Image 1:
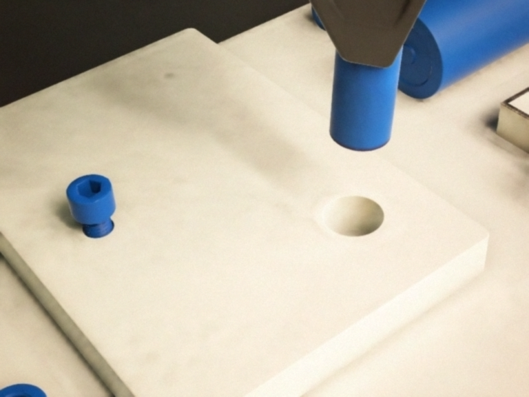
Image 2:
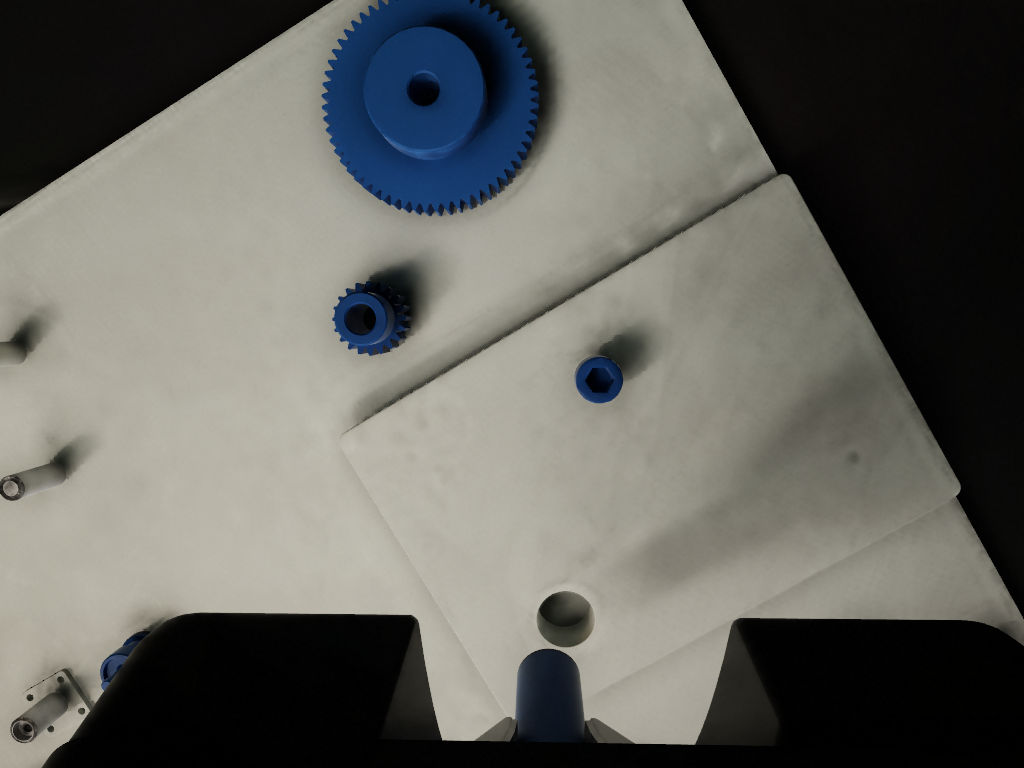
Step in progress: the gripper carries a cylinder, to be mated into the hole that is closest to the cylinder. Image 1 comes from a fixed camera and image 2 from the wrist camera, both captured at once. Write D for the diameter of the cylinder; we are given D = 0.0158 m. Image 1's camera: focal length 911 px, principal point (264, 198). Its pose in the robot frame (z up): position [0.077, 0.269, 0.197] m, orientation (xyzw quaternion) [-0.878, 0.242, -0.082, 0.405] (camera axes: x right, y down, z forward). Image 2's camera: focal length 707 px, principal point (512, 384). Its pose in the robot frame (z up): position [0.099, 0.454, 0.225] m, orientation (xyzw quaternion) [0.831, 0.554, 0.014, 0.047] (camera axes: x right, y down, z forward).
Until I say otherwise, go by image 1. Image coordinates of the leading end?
(359, 133)
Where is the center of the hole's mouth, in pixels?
(353, 215)
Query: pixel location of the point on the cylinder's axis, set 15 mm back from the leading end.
(365, 84)
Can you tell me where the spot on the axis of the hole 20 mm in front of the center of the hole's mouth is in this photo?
(354, 160)
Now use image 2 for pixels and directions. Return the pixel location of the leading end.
(548, 676)
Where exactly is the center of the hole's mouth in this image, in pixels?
(565, 619)
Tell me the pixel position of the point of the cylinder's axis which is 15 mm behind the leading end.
(549, 713)
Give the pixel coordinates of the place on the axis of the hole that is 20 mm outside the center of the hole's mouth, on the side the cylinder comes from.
(569, 650)
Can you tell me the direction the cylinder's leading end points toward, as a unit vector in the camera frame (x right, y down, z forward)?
[0.04, -0.16, 0.99]
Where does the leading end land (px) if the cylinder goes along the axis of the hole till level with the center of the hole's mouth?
(546, 619)
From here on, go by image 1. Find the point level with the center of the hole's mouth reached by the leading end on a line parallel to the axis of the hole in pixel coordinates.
(358, 229)
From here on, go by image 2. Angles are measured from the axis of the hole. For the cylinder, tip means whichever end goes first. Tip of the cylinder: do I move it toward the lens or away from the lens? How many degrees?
Away from the lens, 4°
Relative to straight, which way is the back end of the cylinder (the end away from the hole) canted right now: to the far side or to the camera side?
Far side
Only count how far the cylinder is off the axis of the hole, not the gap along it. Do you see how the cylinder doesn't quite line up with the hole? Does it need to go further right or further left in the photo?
It needs to go further right.
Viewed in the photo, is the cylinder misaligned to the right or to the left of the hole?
Left
